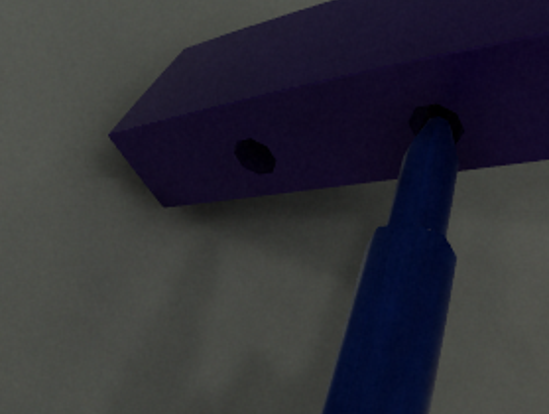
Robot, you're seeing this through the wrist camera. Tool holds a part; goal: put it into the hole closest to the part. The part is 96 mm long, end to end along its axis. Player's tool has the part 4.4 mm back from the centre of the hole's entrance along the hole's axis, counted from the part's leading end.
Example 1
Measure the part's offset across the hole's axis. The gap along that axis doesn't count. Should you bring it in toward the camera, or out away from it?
Out away from it
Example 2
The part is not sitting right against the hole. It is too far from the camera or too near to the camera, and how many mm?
Too near to the camera, by 4.6 mm.
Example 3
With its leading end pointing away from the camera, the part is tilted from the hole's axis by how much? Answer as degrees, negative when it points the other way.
-1.5
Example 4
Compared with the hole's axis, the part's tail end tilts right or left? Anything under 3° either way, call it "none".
Right
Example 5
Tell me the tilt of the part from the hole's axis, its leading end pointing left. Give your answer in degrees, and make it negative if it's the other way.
+5.4
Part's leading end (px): (438, 124)
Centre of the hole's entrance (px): (436, 126)
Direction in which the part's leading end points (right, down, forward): [0.21, -0.71, 0.67]
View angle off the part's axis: 42.9°
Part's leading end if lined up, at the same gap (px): (430, 141)
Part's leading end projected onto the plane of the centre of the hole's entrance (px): (443, 109)
